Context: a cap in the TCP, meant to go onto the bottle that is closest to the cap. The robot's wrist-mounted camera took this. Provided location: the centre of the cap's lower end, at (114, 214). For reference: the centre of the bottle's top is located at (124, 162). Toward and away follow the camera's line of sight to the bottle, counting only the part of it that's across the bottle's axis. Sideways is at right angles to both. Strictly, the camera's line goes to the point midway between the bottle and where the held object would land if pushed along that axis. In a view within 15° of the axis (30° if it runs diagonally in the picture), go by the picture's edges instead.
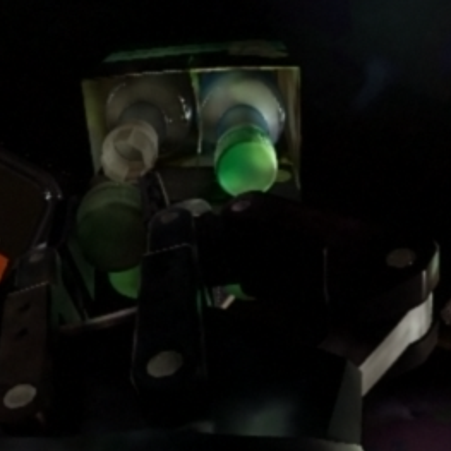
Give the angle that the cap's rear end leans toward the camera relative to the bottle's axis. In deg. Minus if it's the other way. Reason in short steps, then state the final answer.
Leading end at (114, 214)
20 mm back along its center line: (114, 240)
If it were straight, that would be at (100, 244)
The difference has a component of 9.0 px toward the camera
At about 2.59 px/mm, that's 9.0 / 2.59 = 3.5 mm
Its rear end leans asin(3.5 / 20) = 10° that way, so its leading end points away from the camera
Final answer: 10
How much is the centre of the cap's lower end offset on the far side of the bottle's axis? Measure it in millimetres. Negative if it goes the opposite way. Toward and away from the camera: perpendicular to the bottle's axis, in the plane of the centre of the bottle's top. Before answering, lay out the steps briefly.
Leading end at (114, 214), bottle at (124, 162)
Gap along the axis ≈ 35.9 mm
Pushed straight on, it lands at (133, 172)
Its miss has a component of 4.8 px away from the camera
Scale that way ≈ 2.17 px/mm
Offset = 4.8 / 2.17 = 2.2 mm
Final answer: 2.2
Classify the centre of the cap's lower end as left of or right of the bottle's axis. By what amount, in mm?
Right, 4.8 mm
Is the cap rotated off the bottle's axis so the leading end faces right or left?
Left
